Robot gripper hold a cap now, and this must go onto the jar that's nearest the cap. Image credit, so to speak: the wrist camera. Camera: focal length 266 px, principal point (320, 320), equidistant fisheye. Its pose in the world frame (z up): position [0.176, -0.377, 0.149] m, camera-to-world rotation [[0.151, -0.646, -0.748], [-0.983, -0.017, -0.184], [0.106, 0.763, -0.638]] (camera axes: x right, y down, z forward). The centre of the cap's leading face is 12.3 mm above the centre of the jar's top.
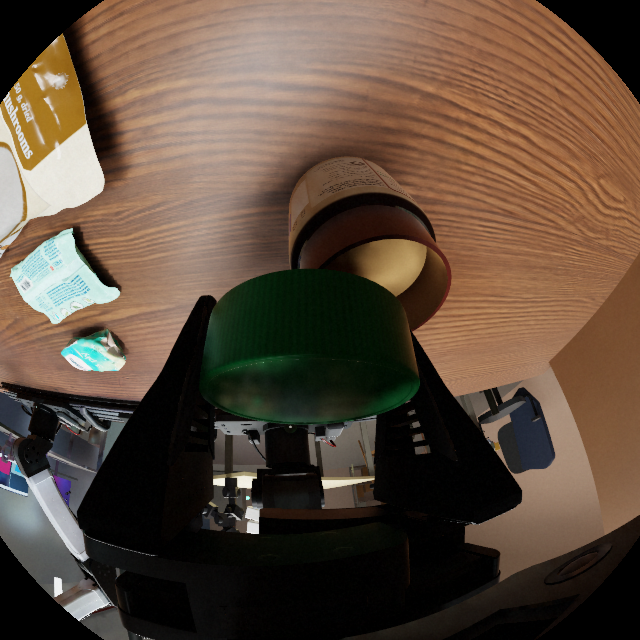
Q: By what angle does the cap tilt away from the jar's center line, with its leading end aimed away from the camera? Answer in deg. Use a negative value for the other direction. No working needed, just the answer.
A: -5
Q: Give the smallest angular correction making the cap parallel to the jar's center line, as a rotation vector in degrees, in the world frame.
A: [3, 6, 0]
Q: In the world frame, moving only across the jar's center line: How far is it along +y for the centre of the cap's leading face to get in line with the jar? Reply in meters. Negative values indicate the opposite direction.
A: -0.0277
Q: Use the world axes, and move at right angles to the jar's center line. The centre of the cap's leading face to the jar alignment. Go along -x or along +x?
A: +x
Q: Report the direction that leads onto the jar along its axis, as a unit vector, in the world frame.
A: [0.00, 0.00, -1.00]
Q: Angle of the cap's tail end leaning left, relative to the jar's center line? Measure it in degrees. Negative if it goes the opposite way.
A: +5
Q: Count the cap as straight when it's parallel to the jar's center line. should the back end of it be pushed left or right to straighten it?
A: right
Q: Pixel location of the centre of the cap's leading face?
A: (308, 338)
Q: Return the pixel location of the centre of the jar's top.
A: (380, 300)
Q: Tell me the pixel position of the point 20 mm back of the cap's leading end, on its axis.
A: (309, 394)
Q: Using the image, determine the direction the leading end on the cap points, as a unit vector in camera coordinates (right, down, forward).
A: [-0.04, -0.83, 0.56]
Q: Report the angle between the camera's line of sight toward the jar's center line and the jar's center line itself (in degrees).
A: 49°
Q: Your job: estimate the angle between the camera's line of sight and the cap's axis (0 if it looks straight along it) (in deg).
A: 60°
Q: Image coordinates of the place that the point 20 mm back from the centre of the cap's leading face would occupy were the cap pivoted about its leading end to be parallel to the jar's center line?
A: (313, 391)
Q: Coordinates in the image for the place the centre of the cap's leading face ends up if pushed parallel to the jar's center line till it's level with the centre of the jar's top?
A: (305, 312)
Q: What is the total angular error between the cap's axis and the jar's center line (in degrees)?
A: 7°
